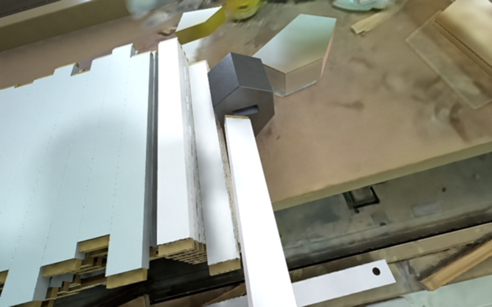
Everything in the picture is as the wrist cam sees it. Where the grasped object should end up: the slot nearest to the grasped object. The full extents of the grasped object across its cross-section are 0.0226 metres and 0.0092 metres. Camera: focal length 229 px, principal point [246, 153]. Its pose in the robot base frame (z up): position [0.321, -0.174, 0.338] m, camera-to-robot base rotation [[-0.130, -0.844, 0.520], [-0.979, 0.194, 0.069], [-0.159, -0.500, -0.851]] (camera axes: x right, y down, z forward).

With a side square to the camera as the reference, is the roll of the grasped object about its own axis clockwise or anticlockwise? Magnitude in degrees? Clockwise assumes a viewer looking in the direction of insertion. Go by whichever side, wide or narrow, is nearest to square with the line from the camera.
19° clockwise
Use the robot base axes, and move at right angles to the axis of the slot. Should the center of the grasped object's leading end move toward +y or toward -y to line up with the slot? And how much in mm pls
9.9 mm -y
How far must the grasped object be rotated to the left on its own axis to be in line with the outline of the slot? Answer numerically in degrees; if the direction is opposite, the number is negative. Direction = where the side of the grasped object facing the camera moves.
23
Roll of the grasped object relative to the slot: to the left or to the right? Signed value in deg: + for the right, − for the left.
23
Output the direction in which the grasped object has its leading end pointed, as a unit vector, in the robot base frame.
[0.99, 0.05, -0.16]
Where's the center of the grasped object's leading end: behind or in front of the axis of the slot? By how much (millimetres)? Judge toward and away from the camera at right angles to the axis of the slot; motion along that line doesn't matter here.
1.1 mm behind
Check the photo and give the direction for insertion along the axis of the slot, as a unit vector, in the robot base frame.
[1.00, 0.07, 0.00]
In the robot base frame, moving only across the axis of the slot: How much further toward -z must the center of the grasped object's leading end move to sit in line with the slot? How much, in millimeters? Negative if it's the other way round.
-1.0
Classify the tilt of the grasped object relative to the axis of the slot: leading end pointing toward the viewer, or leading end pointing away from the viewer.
Away
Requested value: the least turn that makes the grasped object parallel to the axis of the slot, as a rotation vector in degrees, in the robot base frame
[1, -9, 1]
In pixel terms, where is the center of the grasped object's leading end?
[236, 117]
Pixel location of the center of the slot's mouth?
[245, 111]
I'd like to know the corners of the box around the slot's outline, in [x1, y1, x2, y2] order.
[231, 104, 258, 118]
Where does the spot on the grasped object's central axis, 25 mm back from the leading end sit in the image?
[239, 135]
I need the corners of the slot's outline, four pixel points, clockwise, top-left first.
[231, 111], [257, 104], [258, 111], [234, 118]
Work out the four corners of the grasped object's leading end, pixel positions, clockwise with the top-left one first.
[224, 114], [248, 116], [247, 120], [223, 118]
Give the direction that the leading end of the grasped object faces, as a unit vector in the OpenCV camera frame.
[-0.15, -0.74, 0.65]
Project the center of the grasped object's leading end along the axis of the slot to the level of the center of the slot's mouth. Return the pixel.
[235, 114]
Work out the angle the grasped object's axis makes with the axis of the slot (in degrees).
9
